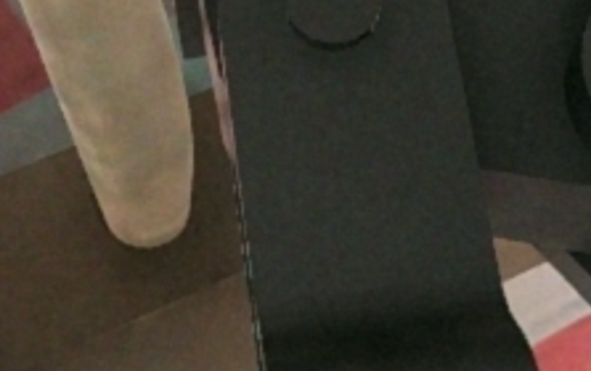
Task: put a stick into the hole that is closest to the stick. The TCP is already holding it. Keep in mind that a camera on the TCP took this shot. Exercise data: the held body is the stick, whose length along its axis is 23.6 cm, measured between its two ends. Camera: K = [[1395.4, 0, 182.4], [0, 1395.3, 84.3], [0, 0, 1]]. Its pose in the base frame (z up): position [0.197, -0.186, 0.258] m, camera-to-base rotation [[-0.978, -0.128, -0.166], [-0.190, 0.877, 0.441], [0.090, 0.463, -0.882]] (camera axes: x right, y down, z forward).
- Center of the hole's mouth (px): [143, 193]
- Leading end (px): [147, 208]
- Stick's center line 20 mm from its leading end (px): [134, 148]
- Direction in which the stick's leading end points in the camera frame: [0.06, 0.47, 0.88]
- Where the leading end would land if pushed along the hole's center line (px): [151, 228]
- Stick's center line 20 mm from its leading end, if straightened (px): [134, 138]
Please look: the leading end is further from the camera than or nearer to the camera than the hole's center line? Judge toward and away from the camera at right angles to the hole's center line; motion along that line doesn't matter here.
Nearer
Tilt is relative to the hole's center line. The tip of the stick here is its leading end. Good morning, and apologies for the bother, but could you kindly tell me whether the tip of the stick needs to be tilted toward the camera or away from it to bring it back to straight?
Toward
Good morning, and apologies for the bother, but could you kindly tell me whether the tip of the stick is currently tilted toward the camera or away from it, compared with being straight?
Away
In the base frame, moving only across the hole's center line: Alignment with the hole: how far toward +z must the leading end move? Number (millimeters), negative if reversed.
-5.4
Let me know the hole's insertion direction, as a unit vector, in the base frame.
[-0.27, 0.83, -0.49]
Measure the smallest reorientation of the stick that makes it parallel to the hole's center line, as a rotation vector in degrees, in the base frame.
[4, 1, 0]
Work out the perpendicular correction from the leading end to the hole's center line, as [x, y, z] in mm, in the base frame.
[1.3, -2.7, -5.4]
